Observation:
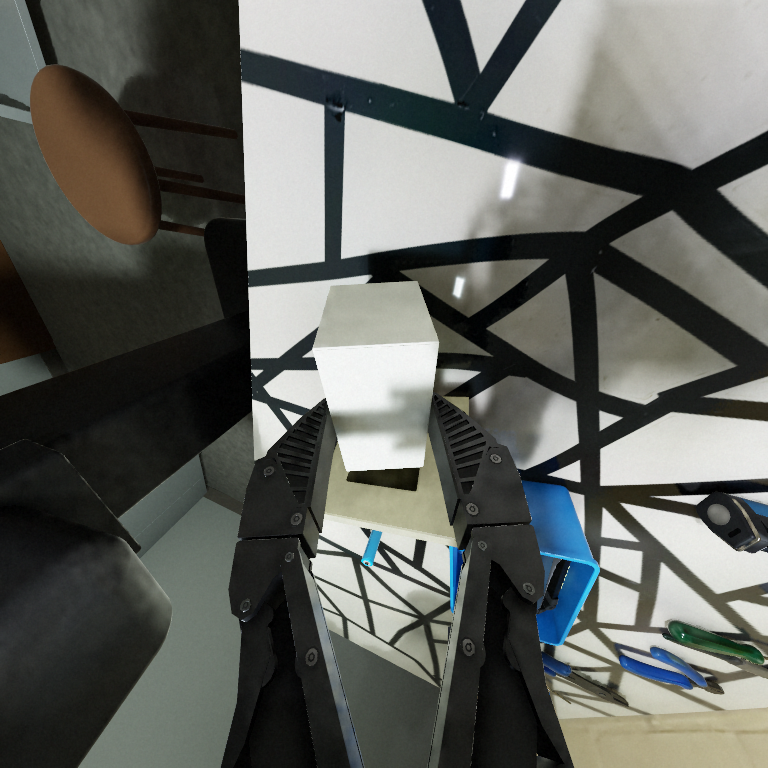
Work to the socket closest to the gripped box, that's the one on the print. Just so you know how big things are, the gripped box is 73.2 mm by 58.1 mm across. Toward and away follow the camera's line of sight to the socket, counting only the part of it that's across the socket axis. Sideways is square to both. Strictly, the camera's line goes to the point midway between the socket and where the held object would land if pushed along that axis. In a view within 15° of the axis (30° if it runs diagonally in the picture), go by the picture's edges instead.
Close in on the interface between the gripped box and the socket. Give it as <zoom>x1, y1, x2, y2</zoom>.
<zoom>160, 250, 470, 560</zoom>
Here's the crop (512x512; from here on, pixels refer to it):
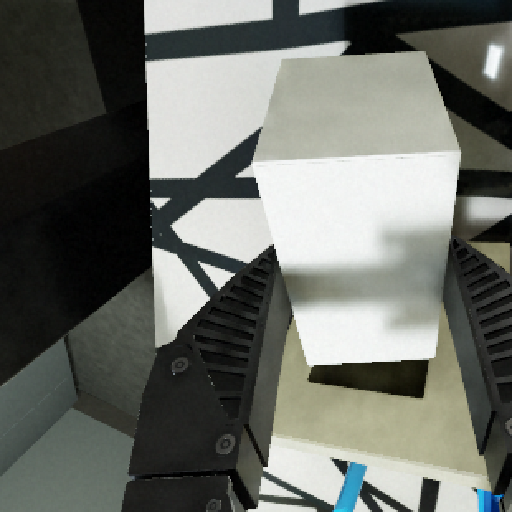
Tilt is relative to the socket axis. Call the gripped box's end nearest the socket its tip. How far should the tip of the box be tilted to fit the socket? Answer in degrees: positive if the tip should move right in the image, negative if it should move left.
+13°
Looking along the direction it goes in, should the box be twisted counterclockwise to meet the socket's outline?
No.
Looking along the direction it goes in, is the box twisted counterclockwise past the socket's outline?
Yes.
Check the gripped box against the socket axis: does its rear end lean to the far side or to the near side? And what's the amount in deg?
Far side, 1°
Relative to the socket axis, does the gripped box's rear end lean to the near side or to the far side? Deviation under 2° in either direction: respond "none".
none
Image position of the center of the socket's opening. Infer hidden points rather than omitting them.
(378, 319)
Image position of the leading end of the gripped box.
(368, 297)
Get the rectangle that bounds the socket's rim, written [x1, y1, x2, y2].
[306, 260, 442, 399]
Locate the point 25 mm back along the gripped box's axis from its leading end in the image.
(366, 265)
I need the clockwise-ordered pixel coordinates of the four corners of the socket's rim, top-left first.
(344, 260), (442, 264), (423, 399), (306, 381)
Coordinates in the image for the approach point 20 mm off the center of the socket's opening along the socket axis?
(369, 301)
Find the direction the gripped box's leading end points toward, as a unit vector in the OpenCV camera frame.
[0.04, 0.73, 0.68]
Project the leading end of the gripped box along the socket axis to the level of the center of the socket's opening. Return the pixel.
(377, 316)
